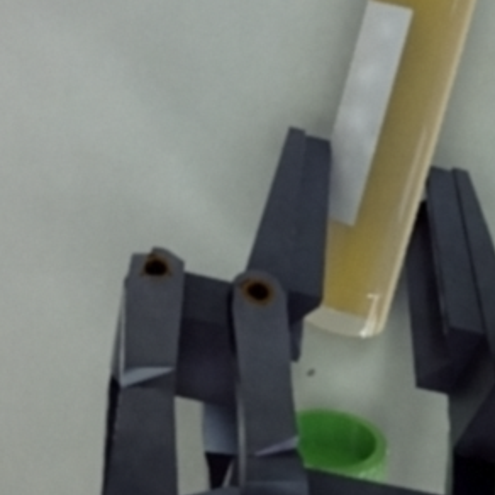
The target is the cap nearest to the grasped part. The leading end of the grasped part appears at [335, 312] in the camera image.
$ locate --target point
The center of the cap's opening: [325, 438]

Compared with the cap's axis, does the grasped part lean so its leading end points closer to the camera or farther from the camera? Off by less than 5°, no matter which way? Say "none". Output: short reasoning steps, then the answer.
If it were straight, the grasped part would be seen about 71° from end-on
It's seen about 68° from end-on
Its rear end leans 71 - 68 = 3° closer to the camera, so its leading end points farther from the camera
Final answer: none
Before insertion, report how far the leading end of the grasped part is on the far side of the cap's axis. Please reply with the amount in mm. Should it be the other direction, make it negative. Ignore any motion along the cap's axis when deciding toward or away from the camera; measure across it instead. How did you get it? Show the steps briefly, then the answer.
Leading end at [335, 312], cap at [325, 438]
Gap along the axis ≈ 34.7 mm
Pushed straight in, it lands at [327, 435]
Its miss has a component of 3.6 px farther from the camera
Scale that way ≈ 1.9 px/mm
Offset = 3.6 / 1.9 = 1.9 mm
Final answer: 1.9
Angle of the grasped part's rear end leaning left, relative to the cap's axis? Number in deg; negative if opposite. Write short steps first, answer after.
Leading end at [335, 312]
50 mm back along its center line: [382, 141]
If it were straight, that would be at [346, 133]
The difference has a component of 36.4 px right
At about 3.67 px/mm, that's 36.4 / 3.67 = 9.9 mm
Its rear end leans asin(9.9 / 50) = 11° that way, so its leading end points left
Final answer: -11
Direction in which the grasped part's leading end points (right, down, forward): [-0.25, 0.96, 0.10]
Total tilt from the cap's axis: 12°
